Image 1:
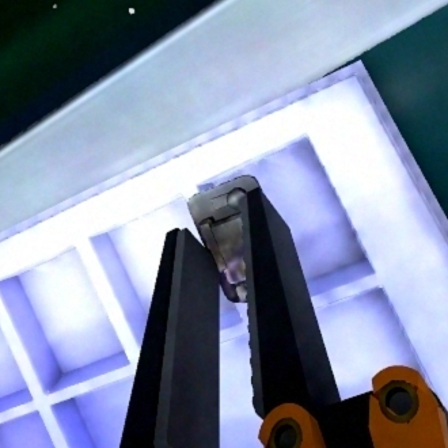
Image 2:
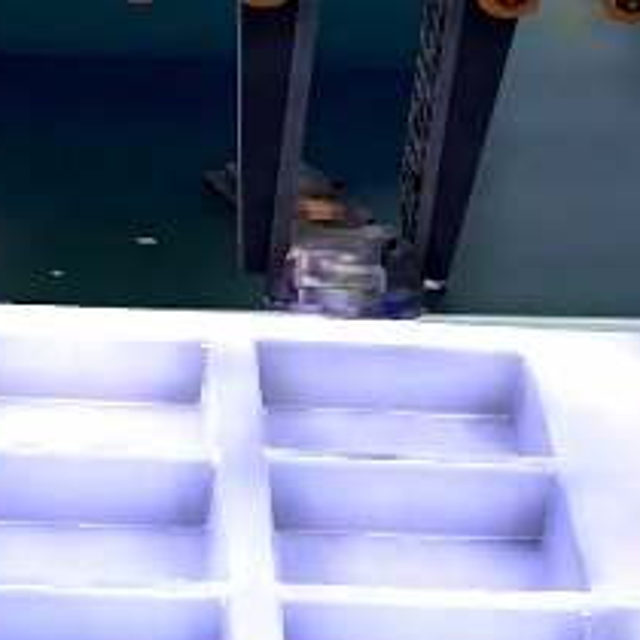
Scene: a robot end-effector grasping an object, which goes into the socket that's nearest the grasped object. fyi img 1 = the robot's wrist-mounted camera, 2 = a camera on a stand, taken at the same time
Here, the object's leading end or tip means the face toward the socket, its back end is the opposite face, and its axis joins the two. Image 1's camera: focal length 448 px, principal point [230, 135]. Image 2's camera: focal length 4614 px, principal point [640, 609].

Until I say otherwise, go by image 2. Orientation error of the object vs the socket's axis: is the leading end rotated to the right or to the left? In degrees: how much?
left, 1 degree
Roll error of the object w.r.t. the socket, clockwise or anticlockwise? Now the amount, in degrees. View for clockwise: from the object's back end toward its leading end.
clockwise, 4 degrees
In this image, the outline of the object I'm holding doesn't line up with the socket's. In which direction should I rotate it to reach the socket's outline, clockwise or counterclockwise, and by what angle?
Counterclockwise, 4°.
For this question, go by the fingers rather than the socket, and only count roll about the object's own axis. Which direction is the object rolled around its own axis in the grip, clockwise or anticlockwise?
clockwise
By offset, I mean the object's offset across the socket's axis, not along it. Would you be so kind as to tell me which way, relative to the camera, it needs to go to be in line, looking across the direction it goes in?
Toward the camera
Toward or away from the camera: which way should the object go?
Toward the camera
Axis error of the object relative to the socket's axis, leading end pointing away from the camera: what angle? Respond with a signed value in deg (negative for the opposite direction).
+1
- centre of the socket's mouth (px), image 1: [282, 227]
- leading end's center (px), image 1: [241, 238]
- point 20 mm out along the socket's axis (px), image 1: [273, 243]
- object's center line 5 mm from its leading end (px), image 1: [238, 243]
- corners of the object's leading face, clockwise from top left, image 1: [185, 198], [253, 170], [300, 281], [229, 304]
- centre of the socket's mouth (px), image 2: [399, 394]
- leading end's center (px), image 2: [346, 276]
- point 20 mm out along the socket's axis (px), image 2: [406, 281]
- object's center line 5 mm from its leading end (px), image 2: [348, 248]
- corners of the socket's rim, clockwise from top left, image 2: [252, 337], [526, 347], [554, 455], [262, 445]
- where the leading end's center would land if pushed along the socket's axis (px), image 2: [340, 382]
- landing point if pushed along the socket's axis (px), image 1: [253, 224]
